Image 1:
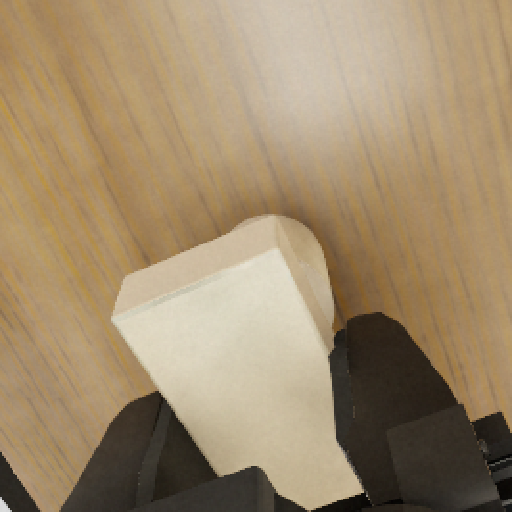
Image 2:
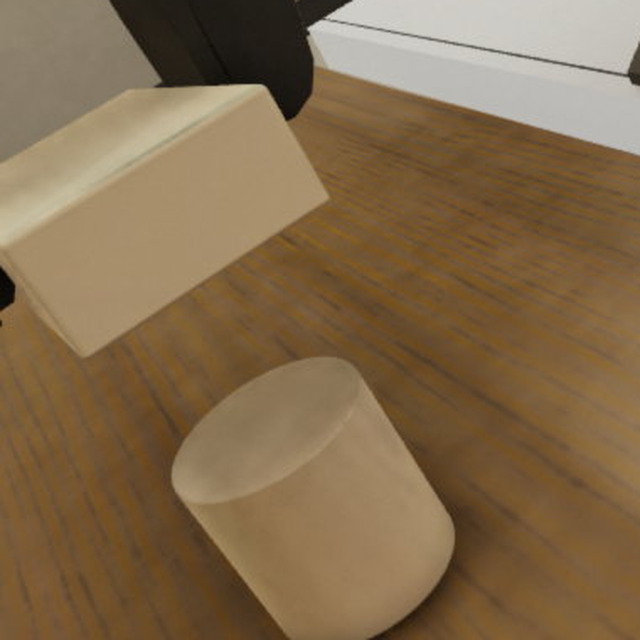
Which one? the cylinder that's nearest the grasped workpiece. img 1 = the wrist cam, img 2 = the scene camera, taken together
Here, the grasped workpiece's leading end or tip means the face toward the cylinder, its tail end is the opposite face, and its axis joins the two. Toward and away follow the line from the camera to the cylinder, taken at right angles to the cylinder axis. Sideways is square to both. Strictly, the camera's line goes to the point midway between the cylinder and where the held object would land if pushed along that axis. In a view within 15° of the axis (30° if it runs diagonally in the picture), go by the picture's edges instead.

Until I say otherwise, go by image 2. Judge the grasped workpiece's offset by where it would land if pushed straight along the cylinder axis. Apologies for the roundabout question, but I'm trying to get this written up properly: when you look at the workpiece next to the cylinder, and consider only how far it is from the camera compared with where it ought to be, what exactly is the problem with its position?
It's too close to the camera
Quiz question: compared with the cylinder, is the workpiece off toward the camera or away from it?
Toward it
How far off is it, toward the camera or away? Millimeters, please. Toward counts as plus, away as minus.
+1.8 mm
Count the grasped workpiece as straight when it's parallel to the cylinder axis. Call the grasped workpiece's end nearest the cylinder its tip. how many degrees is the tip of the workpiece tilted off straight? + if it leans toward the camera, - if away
+5°
